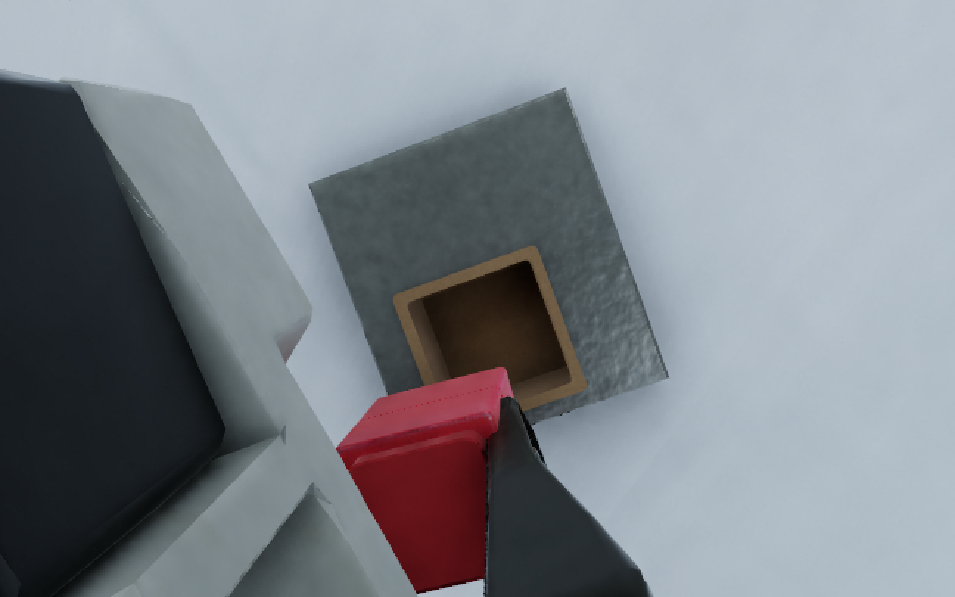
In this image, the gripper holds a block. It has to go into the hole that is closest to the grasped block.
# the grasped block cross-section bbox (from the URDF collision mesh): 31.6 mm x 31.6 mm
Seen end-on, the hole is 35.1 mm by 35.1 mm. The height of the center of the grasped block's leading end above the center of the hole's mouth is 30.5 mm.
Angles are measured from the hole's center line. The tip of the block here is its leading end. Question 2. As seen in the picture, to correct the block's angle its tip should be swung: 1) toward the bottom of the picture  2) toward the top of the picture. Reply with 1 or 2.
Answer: 1
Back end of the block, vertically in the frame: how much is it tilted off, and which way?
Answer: 2°, down
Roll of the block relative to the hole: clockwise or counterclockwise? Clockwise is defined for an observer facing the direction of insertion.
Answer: clockwise
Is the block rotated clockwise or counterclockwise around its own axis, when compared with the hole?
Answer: clockwise
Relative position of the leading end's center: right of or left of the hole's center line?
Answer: left
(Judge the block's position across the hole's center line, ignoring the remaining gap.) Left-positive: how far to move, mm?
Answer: -5.4 mm
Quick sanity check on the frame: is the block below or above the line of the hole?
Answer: Below
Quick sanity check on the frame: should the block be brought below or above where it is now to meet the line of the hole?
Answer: Above
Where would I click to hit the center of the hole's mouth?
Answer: [489, 342]
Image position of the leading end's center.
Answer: [457, 446]
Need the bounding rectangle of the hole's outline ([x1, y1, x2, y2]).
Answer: [405, 258, 573, 424]
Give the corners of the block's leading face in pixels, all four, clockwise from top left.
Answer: [374, 398], [505, 365], [540, 494], [412, 524]
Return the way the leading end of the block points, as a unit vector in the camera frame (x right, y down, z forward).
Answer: [0.08, -0.11, 0.99]
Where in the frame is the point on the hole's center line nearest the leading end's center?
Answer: [480, 363]
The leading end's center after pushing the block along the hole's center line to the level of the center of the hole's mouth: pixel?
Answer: [469, 414]
